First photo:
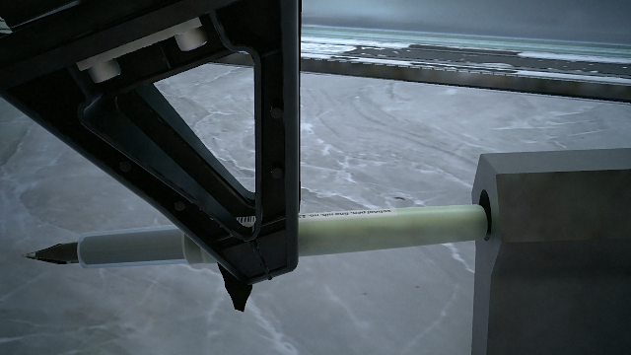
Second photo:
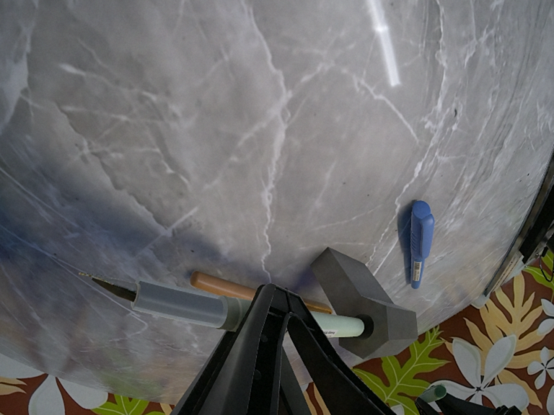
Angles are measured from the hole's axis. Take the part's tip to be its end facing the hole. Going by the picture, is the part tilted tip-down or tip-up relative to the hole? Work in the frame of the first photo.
tip-up
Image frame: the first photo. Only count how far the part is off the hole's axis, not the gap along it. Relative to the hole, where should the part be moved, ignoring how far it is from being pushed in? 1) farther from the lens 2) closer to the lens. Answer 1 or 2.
1
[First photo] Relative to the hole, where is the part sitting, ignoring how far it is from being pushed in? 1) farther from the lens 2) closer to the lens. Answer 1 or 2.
2
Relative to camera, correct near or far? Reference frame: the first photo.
Far
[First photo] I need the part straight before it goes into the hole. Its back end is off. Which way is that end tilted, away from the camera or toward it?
Toward the camera.
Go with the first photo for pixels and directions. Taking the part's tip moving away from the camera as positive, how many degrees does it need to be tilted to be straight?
-2°
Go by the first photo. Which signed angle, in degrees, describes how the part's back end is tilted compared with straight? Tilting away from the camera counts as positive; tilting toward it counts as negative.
-2°
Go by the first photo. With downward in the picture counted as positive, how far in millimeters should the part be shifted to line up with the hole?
-1.7 mm
